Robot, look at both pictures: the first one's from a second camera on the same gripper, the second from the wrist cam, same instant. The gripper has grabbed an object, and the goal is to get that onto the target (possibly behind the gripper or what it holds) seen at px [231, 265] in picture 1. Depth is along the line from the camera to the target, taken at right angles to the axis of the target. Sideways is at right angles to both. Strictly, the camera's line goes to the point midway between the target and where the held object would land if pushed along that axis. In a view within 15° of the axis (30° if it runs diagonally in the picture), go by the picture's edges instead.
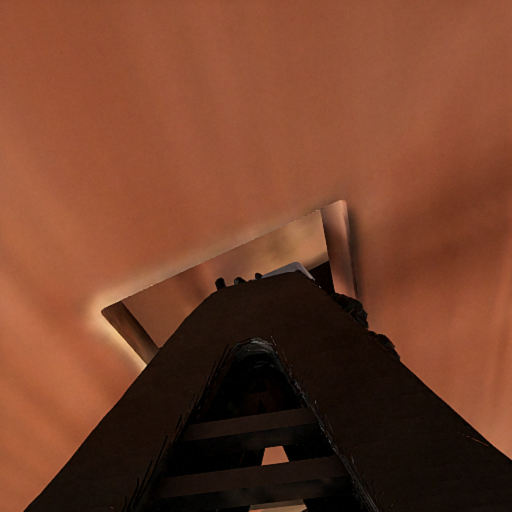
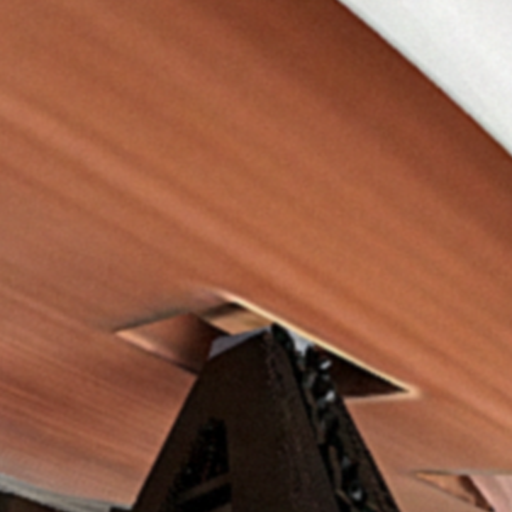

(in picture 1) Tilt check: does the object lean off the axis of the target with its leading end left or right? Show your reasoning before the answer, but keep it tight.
Leading end at (259, 289)
10 mm back along its center line: (279, 330)
If it were straight, that would be at (282, 328)
The difference has a component of 3.5 px left
At about 7.03 px/mm, that's 3.5 / 7.03 = 0.5 mm
Its back end leans asin(0.5 / 10) = 3° that way, so its leading end points right
So: right
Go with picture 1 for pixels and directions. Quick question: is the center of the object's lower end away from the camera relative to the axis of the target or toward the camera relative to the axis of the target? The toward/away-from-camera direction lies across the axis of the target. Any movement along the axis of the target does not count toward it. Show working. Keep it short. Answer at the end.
Picture 1: leading end at (259, 289), target at (231, 265)
Picture 2: leading end at (265, 336), target at (300, 323)
Let g be the gap along the axis, d the offset away from picture 1's camera, and s the offset to the right in picture 1
s ≈ 2.1 mm
In picture 1 it looks 5.6 mm out along the axis: 0.58 g + 0.81 d - 0.02 s = 5.6
In picture 2 it looks 3.4 mm out along the axis: 0.93 g - 0.18 d + 0.31 s = 3.4
Solving: g = 3.8 mm, d = 4.3 mm
So: away
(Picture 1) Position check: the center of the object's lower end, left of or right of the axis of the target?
right
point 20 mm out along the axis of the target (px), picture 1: (275, 349)
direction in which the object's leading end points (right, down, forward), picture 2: [0.23, -0.90, 0.36]
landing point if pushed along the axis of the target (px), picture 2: (271, 314)
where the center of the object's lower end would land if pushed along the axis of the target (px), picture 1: (251, 276)
